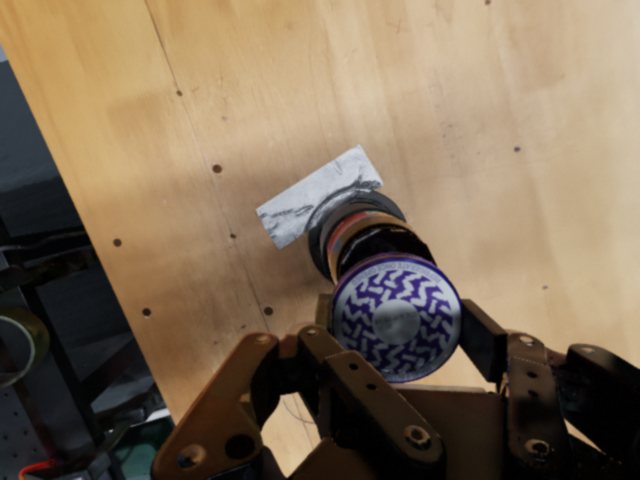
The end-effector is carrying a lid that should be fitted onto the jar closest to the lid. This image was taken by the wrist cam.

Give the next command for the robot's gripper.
Tilt the lid's tail end 3.5 degrees right, pivoting on its leading end. Shift the lid 5.8 mm right and 10.0 mm toward the top of the picture. Then push it straight on.
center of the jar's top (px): (389, 277)
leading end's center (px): (392, 315)
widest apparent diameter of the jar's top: 98 px
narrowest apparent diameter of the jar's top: 91 px
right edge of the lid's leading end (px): (458, 316)
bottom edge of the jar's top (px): (387, 323)
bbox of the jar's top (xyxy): [341, 230, 437, 322]
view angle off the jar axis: 21.5 degrees
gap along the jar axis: 33.8 mm
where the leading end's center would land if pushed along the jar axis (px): (379, 293)
